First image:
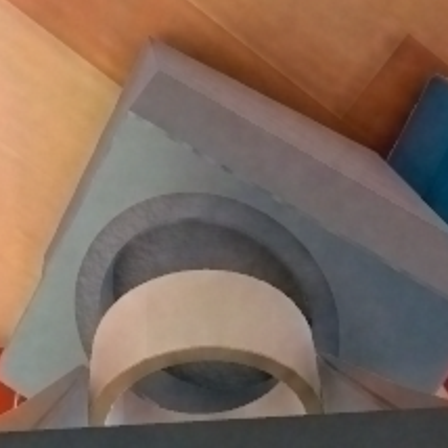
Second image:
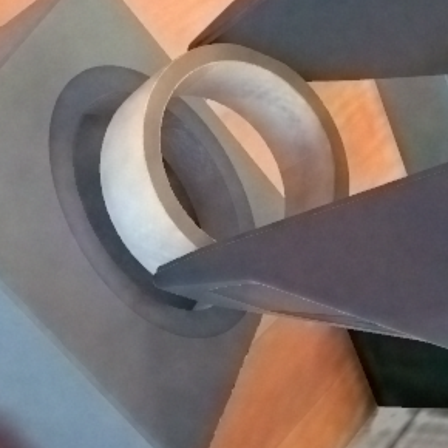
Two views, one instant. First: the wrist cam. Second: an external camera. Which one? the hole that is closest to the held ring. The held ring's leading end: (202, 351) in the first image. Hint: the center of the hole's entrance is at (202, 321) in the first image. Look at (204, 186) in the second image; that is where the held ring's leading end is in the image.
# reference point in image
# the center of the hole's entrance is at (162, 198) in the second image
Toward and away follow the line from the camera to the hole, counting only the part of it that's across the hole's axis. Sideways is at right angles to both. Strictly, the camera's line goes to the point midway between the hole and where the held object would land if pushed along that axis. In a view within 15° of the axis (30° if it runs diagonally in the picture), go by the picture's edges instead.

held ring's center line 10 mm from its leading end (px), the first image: (205, 403)
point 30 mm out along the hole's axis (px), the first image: (168, 438)
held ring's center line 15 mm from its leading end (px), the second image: (251, 157)
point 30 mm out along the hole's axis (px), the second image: (293, 125)
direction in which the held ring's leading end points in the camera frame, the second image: [-0.50, 0.24, 0.83]
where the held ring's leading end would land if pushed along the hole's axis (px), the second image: (164, 208)
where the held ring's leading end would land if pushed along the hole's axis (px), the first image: (211, 319)
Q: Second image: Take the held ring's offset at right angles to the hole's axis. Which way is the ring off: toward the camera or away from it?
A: Toward the camera, 1 mm.
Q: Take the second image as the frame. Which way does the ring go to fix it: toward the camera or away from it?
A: Away from the camera, 1 mm.
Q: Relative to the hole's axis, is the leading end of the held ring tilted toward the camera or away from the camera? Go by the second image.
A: away
